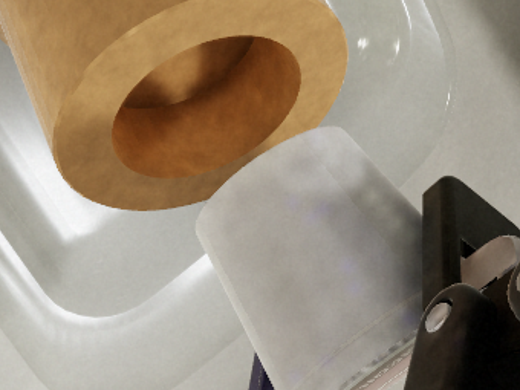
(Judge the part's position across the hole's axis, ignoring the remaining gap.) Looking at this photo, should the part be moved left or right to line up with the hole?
It should be moved left.

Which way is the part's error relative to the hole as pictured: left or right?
Right

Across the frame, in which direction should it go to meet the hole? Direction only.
left

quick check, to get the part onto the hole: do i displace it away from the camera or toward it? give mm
toward the camera, 8.3 mm

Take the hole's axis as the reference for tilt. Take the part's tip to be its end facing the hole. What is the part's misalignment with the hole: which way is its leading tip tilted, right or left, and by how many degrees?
Left, 5.7 degrees

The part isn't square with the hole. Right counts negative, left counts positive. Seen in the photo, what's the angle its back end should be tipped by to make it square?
5.7°

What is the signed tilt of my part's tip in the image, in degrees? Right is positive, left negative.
-5.7°

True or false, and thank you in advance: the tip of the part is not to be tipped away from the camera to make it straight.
False
